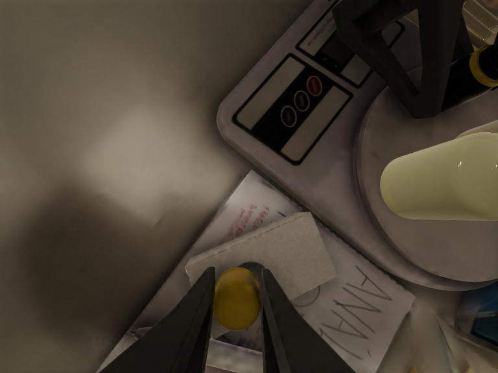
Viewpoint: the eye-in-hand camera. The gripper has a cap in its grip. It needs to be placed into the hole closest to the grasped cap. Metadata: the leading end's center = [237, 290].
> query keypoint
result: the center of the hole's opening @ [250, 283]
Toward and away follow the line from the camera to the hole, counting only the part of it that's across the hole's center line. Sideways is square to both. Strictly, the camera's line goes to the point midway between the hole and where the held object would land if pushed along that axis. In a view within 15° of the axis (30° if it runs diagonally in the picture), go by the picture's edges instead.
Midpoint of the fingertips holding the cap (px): [238, 278]
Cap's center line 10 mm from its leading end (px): [237, 298]
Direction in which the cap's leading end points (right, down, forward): [-0.02, 0.12, 0.99]
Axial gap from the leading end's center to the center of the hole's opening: 13.6 mm
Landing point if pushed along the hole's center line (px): [235, 283]
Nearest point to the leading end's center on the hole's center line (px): [254, 291]

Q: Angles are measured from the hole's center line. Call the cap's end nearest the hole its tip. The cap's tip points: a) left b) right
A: b

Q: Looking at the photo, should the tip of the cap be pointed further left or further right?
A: It should be pointed further left.

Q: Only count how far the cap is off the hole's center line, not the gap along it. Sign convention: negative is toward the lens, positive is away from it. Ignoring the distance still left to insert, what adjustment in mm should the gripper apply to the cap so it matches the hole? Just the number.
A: 3.8
